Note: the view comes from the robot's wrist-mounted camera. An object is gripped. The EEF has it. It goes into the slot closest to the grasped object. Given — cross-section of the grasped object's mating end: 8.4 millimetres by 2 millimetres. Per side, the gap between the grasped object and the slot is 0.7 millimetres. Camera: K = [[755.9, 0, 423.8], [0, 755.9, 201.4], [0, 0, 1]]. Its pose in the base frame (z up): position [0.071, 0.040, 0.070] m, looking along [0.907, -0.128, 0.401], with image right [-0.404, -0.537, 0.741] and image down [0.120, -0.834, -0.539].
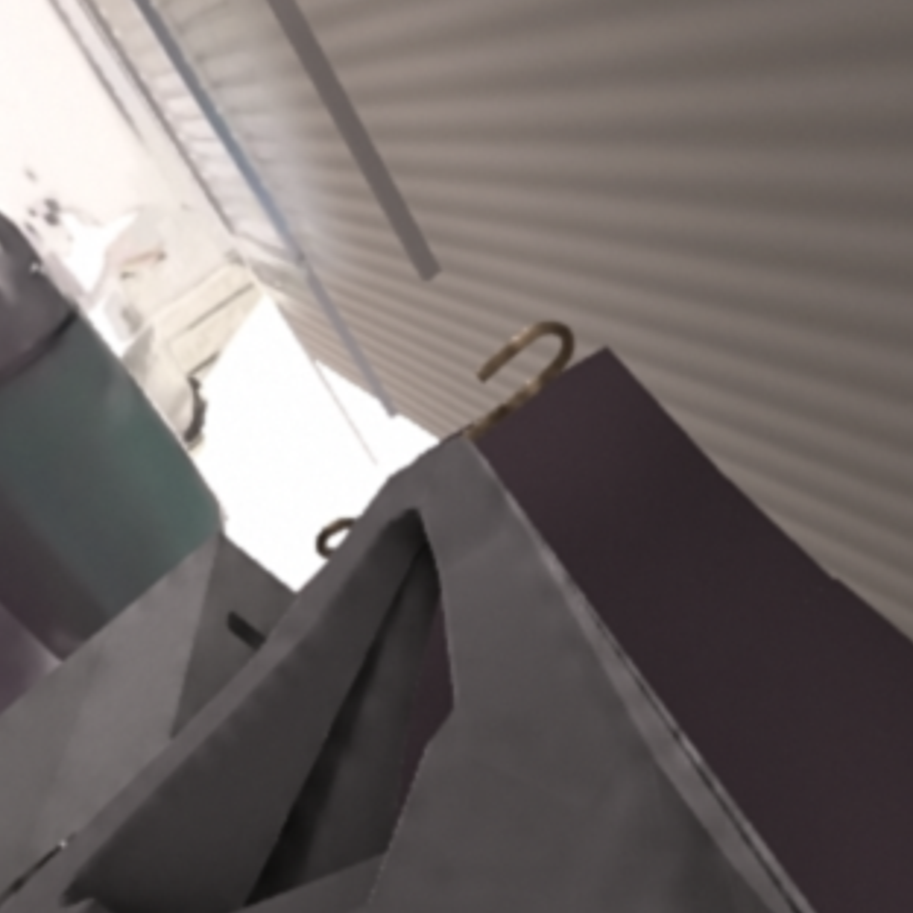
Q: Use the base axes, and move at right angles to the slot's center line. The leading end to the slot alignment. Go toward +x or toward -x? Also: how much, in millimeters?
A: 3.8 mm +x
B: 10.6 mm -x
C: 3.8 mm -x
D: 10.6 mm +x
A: C

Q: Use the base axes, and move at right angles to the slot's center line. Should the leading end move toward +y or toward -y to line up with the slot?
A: -y

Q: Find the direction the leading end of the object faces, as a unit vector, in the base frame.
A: [0.38, -0.11, -0.92]

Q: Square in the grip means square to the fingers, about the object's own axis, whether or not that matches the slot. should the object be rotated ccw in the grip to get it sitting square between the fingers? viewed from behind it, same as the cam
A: no

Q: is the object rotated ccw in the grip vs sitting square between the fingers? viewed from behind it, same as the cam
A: yes

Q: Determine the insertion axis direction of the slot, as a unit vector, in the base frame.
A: [0.49, -0.16, -0.86]

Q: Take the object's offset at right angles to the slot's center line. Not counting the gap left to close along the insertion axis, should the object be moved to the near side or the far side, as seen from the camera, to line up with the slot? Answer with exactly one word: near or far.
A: near

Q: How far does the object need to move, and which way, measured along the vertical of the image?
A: 2.8 mm toward the bottom

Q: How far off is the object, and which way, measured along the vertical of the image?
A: 2.8 mm toward the top

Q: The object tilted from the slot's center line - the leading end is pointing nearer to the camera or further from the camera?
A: Nearer

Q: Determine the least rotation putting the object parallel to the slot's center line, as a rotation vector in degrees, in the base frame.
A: [-3, -7, -1]

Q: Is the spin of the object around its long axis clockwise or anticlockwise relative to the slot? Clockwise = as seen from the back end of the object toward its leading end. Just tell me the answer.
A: Anticlockwise

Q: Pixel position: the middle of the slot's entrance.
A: (251, 636)

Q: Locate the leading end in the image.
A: (319, 556)

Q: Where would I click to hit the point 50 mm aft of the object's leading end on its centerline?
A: (578, 345)

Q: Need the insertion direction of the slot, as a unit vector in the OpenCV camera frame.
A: [-0.75, 0.66, 0.12]

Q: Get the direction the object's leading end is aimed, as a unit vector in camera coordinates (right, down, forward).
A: [-0.78, 0.63, -0.01]

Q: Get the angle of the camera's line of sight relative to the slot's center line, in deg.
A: 55°

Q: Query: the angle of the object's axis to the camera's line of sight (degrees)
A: 69°

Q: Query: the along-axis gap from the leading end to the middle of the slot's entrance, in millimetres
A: 13.8 mm

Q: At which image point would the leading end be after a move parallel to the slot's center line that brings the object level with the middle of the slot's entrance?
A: (253, 610)

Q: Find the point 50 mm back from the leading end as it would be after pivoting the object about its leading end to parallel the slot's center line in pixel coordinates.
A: (576, 344)

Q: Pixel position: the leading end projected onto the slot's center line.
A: (320, 580)
